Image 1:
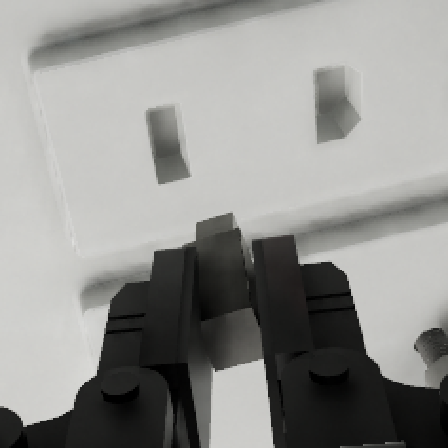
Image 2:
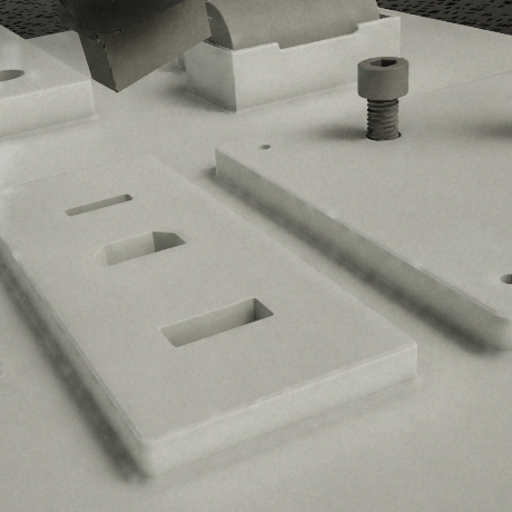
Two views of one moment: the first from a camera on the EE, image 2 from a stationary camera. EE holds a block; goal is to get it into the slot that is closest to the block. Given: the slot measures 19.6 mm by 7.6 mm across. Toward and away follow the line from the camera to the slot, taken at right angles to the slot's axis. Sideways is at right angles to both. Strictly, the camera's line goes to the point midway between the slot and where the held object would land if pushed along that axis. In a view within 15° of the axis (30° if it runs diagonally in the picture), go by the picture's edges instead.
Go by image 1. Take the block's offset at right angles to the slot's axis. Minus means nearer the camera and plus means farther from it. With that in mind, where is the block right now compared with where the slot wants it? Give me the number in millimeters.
-5 mm
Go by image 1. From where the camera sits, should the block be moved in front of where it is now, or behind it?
behind
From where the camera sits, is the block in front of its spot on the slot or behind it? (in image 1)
in front
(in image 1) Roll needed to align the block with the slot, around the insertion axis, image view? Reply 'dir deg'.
cw 12
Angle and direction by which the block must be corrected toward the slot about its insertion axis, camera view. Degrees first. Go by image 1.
12° clockwise
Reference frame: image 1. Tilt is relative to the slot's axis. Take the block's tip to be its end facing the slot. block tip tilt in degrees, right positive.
10
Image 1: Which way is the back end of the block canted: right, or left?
It's canted left.
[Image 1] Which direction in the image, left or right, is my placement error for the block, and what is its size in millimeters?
Right, 3 mm
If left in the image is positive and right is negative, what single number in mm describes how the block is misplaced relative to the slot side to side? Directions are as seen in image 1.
-3 mm
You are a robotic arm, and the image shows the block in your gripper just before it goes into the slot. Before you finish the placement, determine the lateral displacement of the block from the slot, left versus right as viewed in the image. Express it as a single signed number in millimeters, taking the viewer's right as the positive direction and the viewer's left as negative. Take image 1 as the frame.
+3 mm
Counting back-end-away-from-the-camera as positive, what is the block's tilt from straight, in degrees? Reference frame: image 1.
-14 degrees
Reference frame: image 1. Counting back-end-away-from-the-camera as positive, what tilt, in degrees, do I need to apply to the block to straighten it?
14 degrees
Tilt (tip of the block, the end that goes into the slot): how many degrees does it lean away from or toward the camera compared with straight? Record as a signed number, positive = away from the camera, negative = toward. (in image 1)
14°
